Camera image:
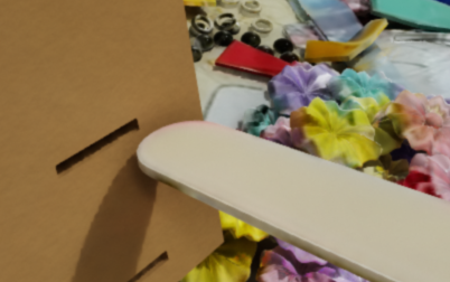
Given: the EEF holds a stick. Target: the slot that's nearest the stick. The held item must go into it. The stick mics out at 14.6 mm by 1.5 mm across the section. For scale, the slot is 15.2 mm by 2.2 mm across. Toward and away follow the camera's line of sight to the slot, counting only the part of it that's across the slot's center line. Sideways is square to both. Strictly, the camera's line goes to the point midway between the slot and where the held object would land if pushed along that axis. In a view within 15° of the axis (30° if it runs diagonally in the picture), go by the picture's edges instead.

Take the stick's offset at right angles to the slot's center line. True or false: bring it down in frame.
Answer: True
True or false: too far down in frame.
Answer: False
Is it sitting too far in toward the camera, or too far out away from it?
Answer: Too far out away from it
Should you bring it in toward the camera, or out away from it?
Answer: In toward the camera
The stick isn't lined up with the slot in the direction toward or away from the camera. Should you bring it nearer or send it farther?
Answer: Nearer
